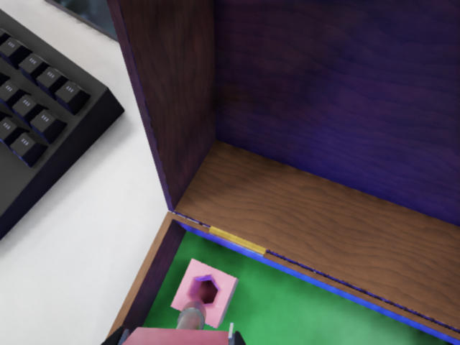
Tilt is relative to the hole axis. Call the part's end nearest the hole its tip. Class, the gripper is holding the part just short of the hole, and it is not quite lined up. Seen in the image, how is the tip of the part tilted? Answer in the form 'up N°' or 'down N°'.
up 9°
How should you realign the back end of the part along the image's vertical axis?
Tilt it up
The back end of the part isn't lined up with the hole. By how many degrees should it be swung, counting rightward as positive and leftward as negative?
-5°
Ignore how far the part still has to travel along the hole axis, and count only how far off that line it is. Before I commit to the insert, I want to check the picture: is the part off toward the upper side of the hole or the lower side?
It's off toward the lower side in the picture.
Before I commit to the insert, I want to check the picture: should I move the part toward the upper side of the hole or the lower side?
Move it toward the upper side in the picture.
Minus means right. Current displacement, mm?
2 mm
